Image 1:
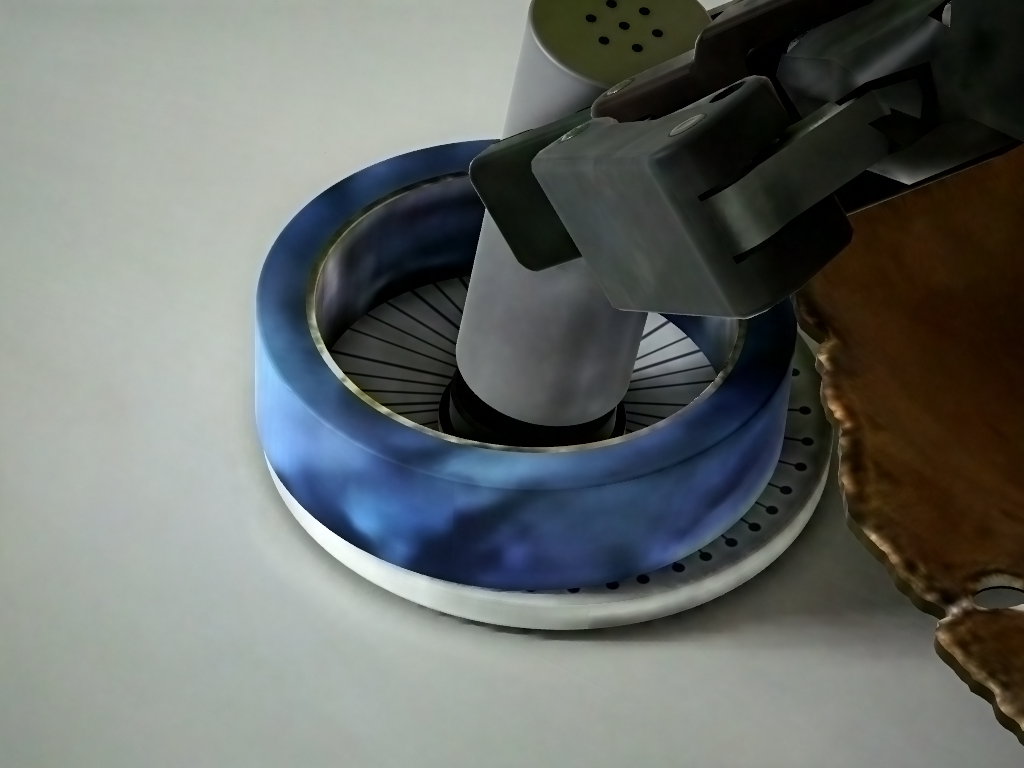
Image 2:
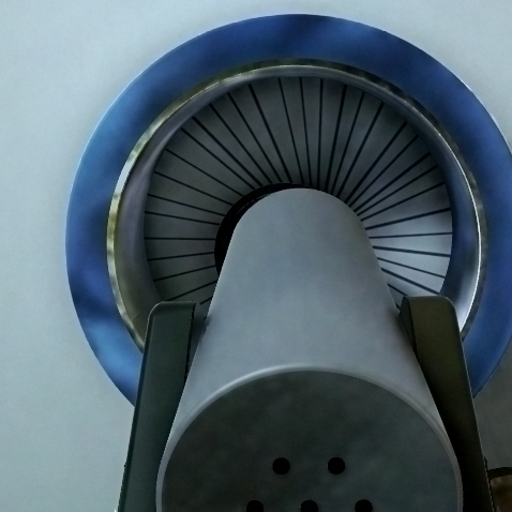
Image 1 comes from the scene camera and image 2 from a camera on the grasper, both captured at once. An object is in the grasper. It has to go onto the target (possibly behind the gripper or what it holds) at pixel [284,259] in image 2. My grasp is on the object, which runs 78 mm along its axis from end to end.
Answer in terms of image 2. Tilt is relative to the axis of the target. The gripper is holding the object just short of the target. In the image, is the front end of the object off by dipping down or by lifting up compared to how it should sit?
up

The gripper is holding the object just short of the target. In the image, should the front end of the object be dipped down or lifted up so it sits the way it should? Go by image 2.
down

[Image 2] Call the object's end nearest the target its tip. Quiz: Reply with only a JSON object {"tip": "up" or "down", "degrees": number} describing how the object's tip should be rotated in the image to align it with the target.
{"tip": "down", "degrees": 8}

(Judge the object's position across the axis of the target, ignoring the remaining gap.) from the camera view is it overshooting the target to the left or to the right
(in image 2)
to the right

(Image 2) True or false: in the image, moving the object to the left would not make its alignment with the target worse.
True

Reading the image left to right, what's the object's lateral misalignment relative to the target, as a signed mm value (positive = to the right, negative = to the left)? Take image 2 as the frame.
+4 mm

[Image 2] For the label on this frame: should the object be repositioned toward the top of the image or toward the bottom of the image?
Bottom
